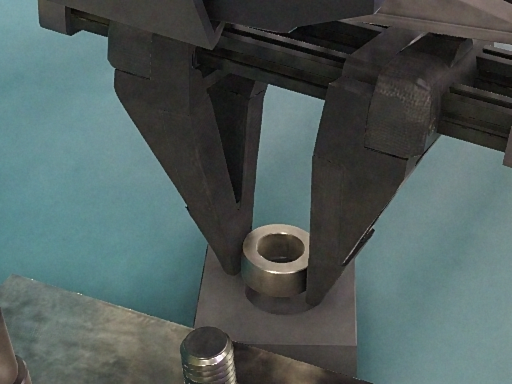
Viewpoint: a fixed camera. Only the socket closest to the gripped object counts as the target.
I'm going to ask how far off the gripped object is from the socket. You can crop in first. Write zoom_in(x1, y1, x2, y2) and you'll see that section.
zoom_in(190, 180, 350, 340)
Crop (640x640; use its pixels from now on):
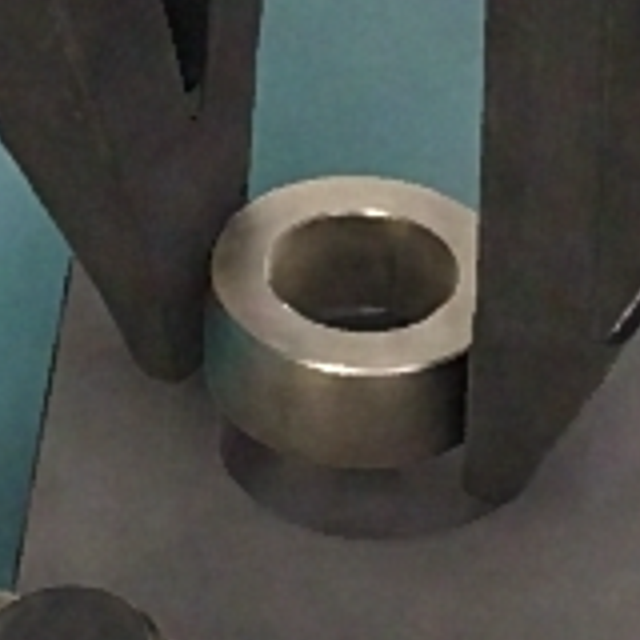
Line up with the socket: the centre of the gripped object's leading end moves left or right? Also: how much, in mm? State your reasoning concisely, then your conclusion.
Lower end at (355, 367), socket at (384, 422)
Gap along the axis ≈ 5.6 mm
Pushed straight in, it lands at (358, 418)
Its miss has a component of 25.7 px left
Scale that way ≈ 12.02 px/mm
Offset = 25.7 / 12.02 = 2.1 mm
So: Right, 2.1 mm
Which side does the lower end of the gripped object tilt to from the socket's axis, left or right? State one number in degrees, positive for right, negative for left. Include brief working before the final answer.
Lower end at (355, 367)
10 mm back along its center line: (361, 273)
If it were straight, that would be at (351, 274)
The difference has a component of 10.3 px right
At about 12.38 px/mm, that's 10.3 / 12.38 = 0.8 mm
Its tail end leans asin(0.8 / 10) = 5° that way, so its lower end points left
So: -5
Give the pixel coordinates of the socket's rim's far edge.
(378, 312)
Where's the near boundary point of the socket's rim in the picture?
(390, 540)
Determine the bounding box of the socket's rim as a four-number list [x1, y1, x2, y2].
[216, 312, 553, 540]
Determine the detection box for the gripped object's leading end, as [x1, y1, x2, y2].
[205, 271, 507, 470]
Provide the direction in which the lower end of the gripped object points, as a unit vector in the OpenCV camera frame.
[-0.03, 0.81, 0.59]
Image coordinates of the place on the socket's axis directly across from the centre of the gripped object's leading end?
(382, 371)
